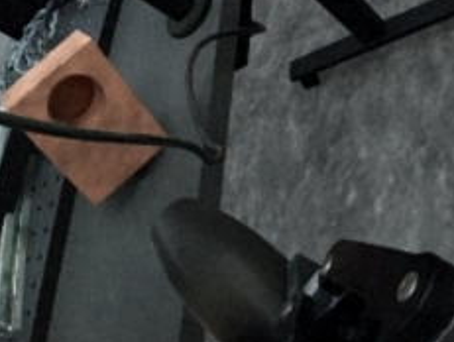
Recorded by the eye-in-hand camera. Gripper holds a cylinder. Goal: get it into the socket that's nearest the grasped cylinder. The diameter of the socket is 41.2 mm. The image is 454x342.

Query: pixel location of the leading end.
(173, 220)

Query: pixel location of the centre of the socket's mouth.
(76, 104)

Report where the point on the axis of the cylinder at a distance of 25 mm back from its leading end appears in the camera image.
(211, 260)

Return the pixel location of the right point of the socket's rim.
(106, 99)

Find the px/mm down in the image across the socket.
1.4

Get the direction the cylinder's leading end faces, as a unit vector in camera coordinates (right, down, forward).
[-0.60, -0.53, 0.60]

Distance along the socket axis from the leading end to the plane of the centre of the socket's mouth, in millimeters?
Can't tell exactly from this far: about 140 to 177 mm. A closer look would help.

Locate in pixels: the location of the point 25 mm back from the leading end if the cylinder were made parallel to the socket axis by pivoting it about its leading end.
(200, 251)

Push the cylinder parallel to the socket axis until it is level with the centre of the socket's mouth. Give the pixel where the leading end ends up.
(73, 107)

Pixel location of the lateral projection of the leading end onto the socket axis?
(178, 215)

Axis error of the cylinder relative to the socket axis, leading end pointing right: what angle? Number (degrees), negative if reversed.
-13

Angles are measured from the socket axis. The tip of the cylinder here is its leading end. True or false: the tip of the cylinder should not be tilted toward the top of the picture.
True

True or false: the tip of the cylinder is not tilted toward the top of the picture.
False
